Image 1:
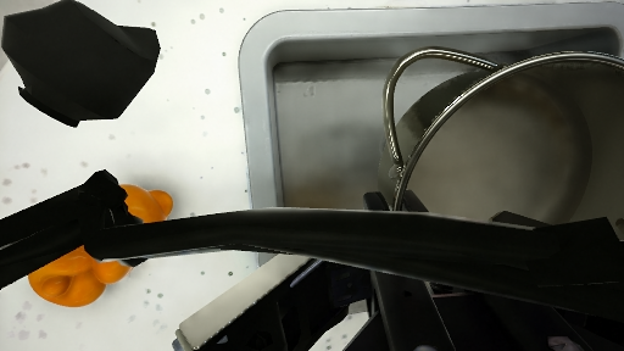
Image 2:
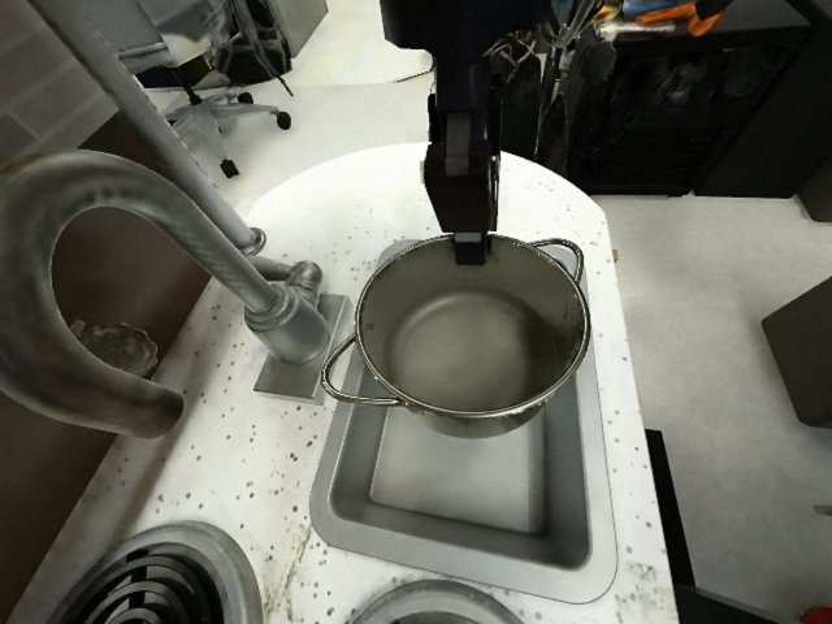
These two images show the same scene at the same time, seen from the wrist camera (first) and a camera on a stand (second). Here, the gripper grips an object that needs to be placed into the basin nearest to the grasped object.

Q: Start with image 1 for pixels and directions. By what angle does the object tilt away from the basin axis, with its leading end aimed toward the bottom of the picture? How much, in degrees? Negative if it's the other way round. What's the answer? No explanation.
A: -5

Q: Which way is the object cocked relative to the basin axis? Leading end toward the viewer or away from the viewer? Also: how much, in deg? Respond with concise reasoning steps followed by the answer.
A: If it were straight, the object would be seen about 37° from end-on
It's seen about 32° from end-on
Its rear end leans 37 - 32 = 5° toward the viewer, so its leading end points away from the viewer
Final answer: 5° away
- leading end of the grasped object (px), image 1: [472, 172]
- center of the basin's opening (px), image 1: [455, 167]
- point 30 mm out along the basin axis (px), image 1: [485, 180]
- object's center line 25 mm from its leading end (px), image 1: [496, 185]
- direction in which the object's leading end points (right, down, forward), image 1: [-0.07, -0.29, 0.95]
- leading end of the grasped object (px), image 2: [467, 358]
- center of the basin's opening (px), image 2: [465, 365]
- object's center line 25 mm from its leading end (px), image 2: [466, 339]
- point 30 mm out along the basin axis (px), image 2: [466, 349]
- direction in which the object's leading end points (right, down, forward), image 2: [0.13, 0.62, 0.77]
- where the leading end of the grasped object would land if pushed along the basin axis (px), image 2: [466, 367]
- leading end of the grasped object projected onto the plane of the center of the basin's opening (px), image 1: [456, 166]
